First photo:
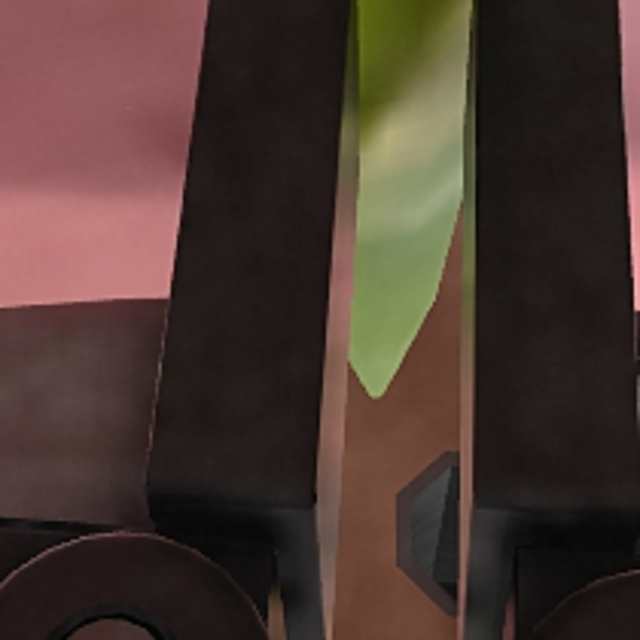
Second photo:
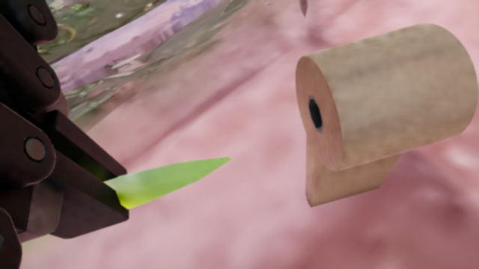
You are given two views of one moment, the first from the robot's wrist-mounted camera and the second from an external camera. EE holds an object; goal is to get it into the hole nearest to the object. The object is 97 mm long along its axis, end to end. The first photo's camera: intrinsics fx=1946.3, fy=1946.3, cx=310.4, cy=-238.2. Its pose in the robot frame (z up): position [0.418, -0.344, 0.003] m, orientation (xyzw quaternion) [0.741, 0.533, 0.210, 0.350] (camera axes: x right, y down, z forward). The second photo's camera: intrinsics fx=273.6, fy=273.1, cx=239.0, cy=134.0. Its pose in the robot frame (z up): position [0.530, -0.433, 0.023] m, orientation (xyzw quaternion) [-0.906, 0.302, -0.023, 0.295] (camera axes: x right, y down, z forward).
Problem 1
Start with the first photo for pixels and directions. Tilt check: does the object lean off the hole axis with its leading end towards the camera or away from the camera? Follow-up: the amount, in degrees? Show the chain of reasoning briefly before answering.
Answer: If it were straight, the object would be seen about 24° from end-on
It's seen about 26° from end-on
Its tail end leans 26 - 24 = 2° away from the camera, so its leading end points towards the camera
=> Towards, 2°
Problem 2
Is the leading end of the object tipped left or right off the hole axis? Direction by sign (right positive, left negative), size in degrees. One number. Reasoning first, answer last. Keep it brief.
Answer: Leading end at (375, 392)
30 mm back along its center line: (385, 166)
If it were straight, that would be at (396, 180)
The difference has a component of 12.8 px left
At about 16.61 px/mm, that's 12.8 / 16.61 = 0.8 mm
Its tail end leans asin(0.8 / 30) = 2° that way, so its leading end points right
=> +2
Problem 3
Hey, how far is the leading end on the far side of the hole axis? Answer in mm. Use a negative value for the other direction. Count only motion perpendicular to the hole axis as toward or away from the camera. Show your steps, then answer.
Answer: The first photo: leading end at (375, 392), hole at (477, 533)
The second photo: leading end at (231, 158), hole at (315, 114)
Let g be the gap along the axis, d the offset away from the first photo's camera, and s the offset to the right in the first photo
s ≈ -9.5 mm
In the first photo it looks 7.3 mm out along the axis: 0.36 g + 0.93 d + 0.07 s = 7.3
In the second photo it looks 29.8 mm out along the axis: 0.96 g + 0.26 d + 0.13 s = 29.8
Solving: g = 33.5 mm, d = -4.4 mm
=> -4.4
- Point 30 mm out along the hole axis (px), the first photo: (510, 382)
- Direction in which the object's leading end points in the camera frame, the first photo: [0.00, 0.69, 0.72]
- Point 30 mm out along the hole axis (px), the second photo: (236, 136)
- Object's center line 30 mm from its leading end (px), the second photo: (145, 185)
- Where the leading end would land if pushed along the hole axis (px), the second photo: (327, 131)
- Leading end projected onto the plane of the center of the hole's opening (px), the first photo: (358, 561)
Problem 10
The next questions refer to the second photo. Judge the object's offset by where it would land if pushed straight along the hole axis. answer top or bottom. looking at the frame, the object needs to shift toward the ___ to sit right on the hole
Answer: top
